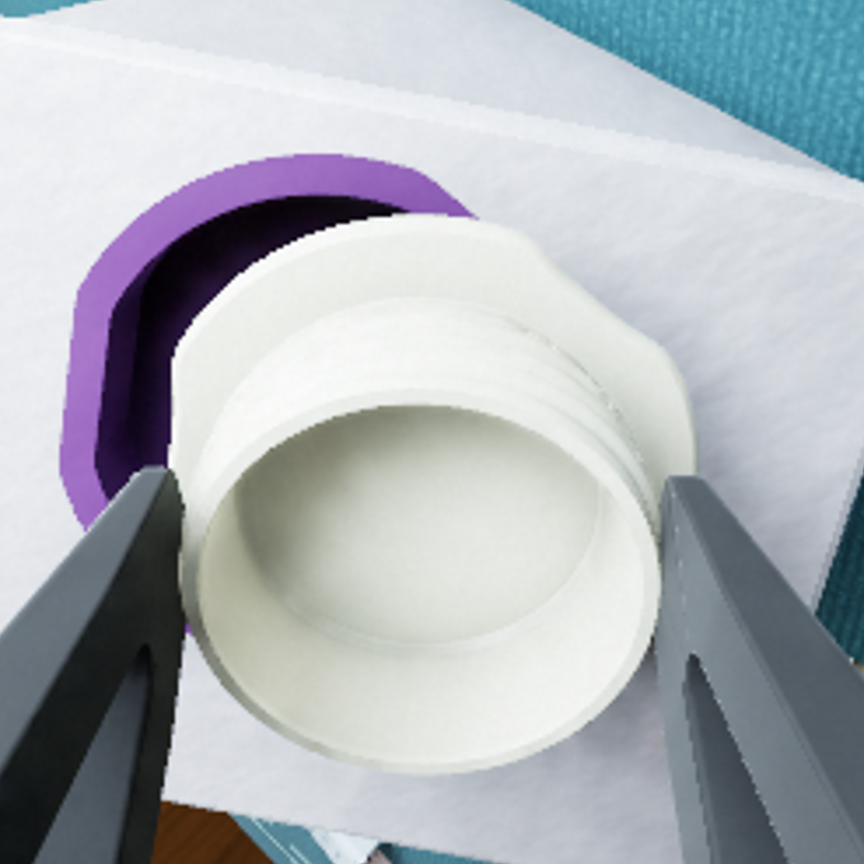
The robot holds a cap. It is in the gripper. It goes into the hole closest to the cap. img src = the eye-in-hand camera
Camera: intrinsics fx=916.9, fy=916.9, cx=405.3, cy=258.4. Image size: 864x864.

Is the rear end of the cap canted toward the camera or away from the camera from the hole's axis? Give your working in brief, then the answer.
Leading end at (421,467)
20 mm back along its center line: (419,582)
If it were straight, that would be at (416,561)
The difference has a component of 21.3 px away from the camera
At about 9.14 px/mm, that's 21.3 / 9.14 = 2.3 mm
Its rear end leans asin(2.3 / 20) = 7° that way, so its leading end points toward the camera
Answer: Away
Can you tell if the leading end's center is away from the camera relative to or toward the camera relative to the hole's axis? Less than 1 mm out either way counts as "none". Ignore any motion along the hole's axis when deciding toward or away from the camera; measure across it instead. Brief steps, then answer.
Leading end at (421,467), hole at (325,432)
Gap along the axis ≈ 16.0 mm
Pushed straight in, it lands at (424,412)
Its miss has a component of 37.3 px toward the camera
Scale that way ≈ 6.82 px/mm
Offset = 37.3 / 6.82 = 5.5 mm
Answer: Toward
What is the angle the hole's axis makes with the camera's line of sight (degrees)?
26°
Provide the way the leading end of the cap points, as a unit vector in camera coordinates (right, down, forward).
[0.03, -0.35, 0.94]
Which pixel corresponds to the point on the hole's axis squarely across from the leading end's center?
(308,489)
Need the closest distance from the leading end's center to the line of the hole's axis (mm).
13.9 mm
